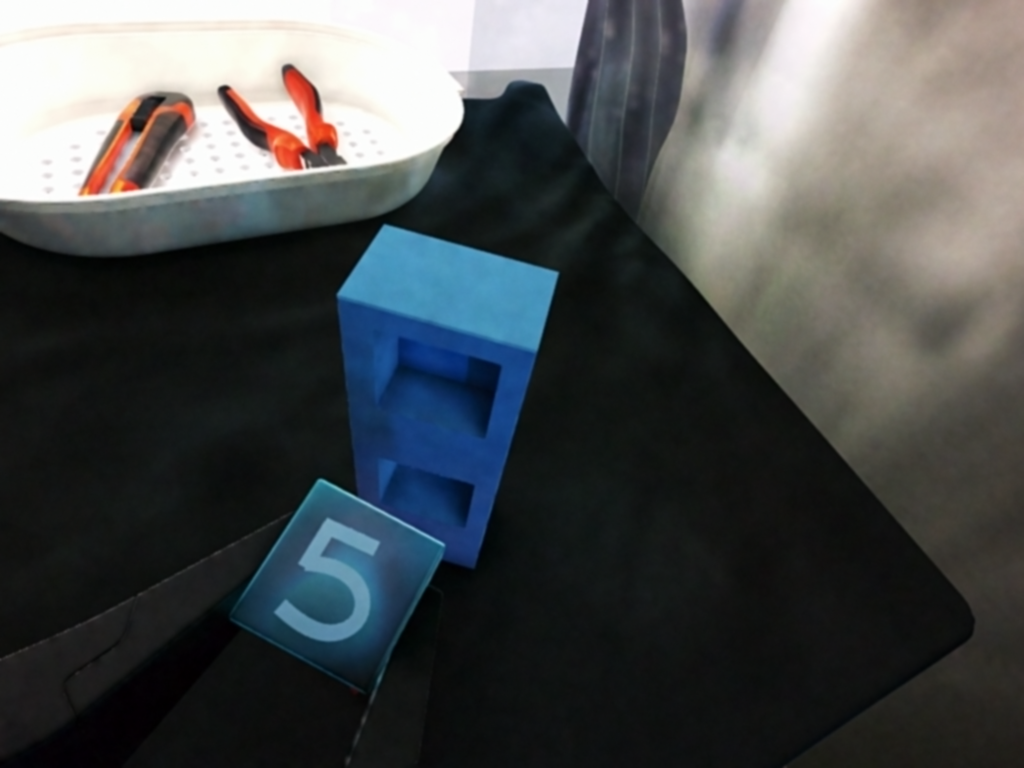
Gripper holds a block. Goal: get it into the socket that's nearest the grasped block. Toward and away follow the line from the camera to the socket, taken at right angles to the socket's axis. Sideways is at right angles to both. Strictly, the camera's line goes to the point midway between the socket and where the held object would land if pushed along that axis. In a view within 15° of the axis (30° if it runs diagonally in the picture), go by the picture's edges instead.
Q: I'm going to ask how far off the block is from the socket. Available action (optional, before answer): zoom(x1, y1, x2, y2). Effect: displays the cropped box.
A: zoom(160, 170, 660, 670)
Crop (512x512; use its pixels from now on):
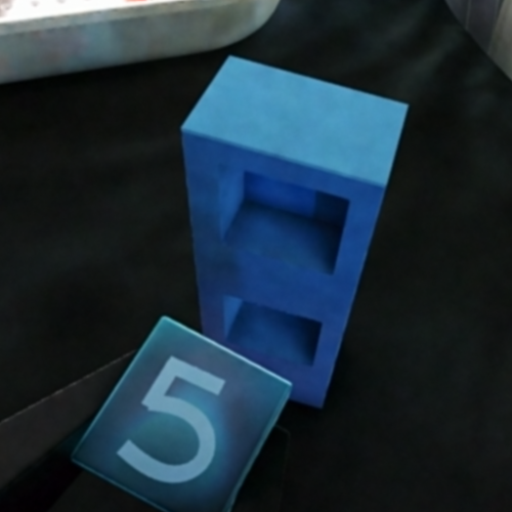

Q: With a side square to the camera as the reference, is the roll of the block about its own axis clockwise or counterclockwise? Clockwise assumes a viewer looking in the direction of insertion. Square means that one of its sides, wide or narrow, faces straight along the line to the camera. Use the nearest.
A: counterclockwise

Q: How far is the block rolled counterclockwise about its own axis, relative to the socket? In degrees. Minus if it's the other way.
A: -5

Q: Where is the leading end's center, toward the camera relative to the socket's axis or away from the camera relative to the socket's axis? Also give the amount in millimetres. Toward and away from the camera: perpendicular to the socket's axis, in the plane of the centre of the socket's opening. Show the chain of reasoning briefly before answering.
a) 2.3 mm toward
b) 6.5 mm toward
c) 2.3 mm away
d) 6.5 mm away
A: Leading end at (232, 359), socket at (279, 223)
Gap along the axis ≈ 35.5 mm
Pushed straight in, it lands at (280, 240)
Its miss has a component of 14.9 px away from the camera
Scale that way ≈ 2.29 px/mm
Offset = 14.9 / 2.29 = 6.5 mm
Answer: d

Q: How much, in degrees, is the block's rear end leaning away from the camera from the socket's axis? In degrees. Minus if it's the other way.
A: 18

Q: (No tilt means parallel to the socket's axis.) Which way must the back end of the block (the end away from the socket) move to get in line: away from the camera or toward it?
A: Toward it

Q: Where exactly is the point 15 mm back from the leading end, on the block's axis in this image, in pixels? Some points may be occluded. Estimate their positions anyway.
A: (195, 423)

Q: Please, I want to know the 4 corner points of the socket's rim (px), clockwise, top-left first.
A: (217, 162), (350, 199), (332, 275), (221, 244)

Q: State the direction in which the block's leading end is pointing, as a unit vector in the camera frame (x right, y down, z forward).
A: [0.44, -0.81, 0.40]

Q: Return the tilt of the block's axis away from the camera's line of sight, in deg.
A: 85

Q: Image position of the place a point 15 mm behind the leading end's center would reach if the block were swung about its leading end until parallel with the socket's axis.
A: (205, 424)
